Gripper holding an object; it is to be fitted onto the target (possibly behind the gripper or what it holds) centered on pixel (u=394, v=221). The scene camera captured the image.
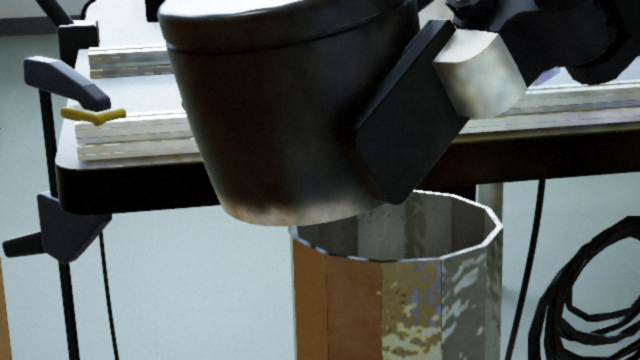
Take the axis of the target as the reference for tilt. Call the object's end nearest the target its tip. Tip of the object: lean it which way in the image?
Left

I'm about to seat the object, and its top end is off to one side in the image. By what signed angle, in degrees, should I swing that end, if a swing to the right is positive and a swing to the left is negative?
9.8°

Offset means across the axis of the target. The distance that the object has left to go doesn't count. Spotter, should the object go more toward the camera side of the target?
Yes

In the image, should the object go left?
No

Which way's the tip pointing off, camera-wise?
Away from the camera.

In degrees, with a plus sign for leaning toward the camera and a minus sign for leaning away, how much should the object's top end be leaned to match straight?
-4.1°

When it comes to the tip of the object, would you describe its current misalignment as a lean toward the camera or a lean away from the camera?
Away
